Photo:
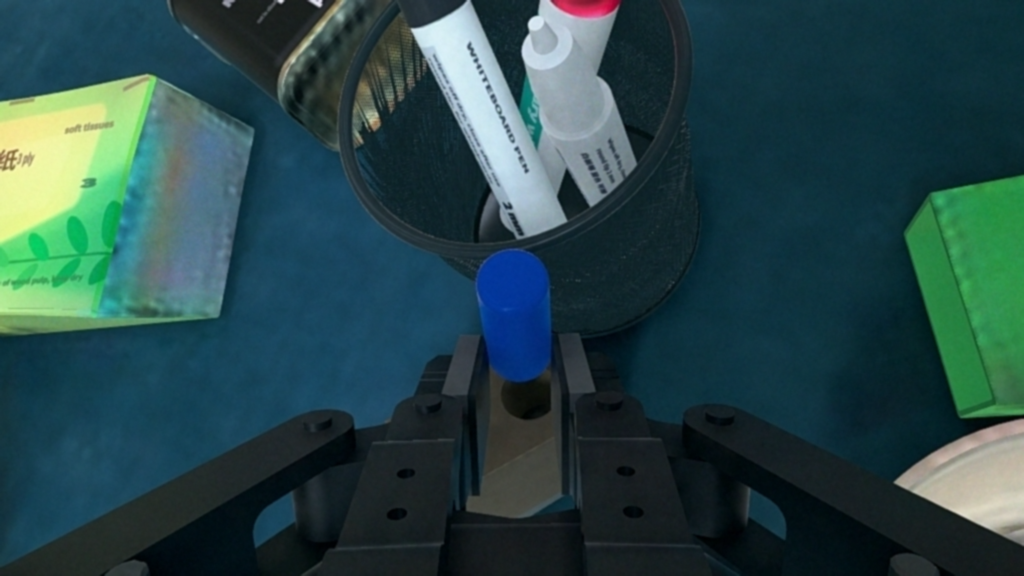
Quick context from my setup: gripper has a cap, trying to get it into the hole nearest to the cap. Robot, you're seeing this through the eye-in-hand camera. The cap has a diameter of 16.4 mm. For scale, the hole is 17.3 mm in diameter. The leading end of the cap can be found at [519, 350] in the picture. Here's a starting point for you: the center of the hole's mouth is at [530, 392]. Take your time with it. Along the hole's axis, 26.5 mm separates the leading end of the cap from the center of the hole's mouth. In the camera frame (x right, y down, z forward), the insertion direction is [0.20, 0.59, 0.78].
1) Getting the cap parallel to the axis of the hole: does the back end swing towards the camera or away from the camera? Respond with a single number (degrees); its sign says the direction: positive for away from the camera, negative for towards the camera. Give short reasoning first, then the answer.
If it were straight, the cap would be seen about 33° from end-on
It's seen about 20° from end-on
Its back end leans 33 - 20 = 13° towards the camera, so its leading end points away from the camera
Final answer: +13
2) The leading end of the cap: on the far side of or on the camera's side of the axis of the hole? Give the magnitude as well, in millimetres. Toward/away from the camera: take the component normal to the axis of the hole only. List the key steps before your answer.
Leading end at [519, 350], hole at [530, 392]
Gap along the axis ≈ 26.5 mm
Pushed straight in, it lands at [536, 398]
Its miss has a component of 8.4 px towards the camera
Scale that way ≈ 3.09 px/mm
Offset = 8.4 / 3.09 = 2.7 mm
Final answer: Camera's side, 2.7 mm
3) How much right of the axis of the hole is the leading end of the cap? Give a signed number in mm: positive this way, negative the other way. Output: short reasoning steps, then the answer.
Leading end at [519, 350], hole at [530, 392]
Gap along the axis ≈ 26.5 mm
Pushed straight in, it lands at [536, 398]
Its miss has a component of 4.2 px right
Scale that way ≈ 3.49 px/mm
Offset = 4.2 / 3.49 = 1.2 mm
Final answer: +1.2
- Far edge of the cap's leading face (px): [509, 322]
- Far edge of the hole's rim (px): [521, 367]
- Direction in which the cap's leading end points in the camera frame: [0.04, 0.42, 0.91]
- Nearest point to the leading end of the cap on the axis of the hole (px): [511, 344]
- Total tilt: 15 deg
